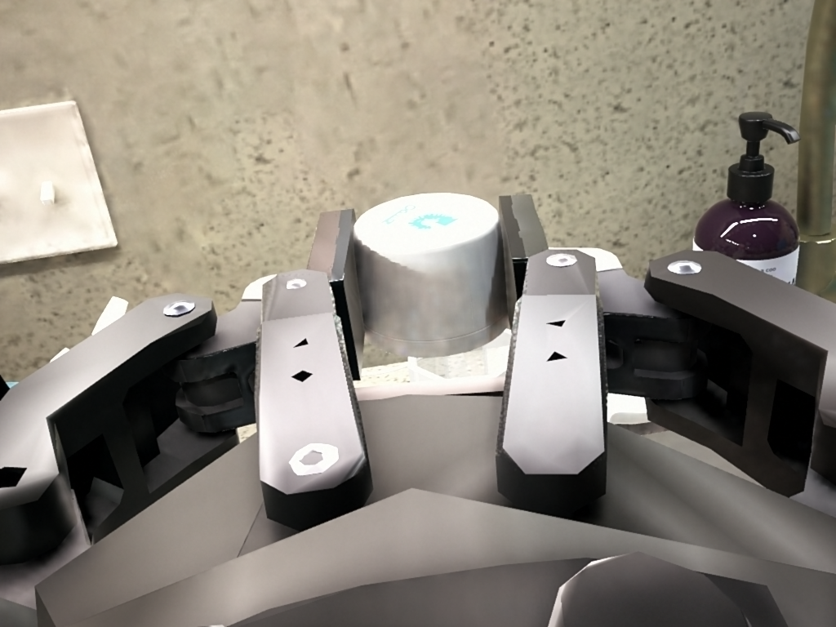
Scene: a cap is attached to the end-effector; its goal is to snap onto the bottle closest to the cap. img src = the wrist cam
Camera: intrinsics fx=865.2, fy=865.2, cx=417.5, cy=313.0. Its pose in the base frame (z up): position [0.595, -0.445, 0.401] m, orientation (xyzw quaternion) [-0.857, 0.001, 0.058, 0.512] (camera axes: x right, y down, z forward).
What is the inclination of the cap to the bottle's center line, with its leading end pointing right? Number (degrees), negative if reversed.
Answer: -0.1

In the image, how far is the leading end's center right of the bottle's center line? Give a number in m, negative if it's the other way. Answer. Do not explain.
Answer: -0.0057

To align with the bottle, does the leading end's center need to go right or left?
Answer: Right

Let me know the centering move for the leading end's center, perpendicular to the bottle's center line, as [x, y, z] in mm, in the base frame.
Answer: [5.6, 2.4, 0.0]

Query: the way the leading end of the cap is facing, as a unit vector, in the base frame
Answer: [0.00, 0.01, -1.00]

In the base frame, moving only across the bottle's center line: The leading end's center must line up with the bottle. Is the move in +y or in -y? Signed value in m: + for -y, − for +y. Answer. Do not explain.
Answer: -0.0024

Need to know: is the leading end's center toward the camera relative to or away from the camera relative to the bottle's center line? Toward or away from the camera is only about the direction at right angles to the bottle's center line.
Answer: Toward

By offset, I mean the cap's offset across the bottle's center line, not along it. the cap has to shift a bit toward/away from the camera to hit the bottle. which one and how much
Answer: away, 2.0 mm
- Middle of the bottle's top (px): (465, 350)
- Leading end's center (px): (435, 318)
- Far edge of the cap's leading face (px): (433, 284)
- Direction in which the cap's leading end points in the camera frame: [0.10, 0.87, 0.48]
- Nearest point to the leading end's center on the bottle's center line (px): (461, 311)
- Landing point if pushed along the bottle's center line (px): (439, 357)
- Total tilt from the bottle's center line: 0.6°
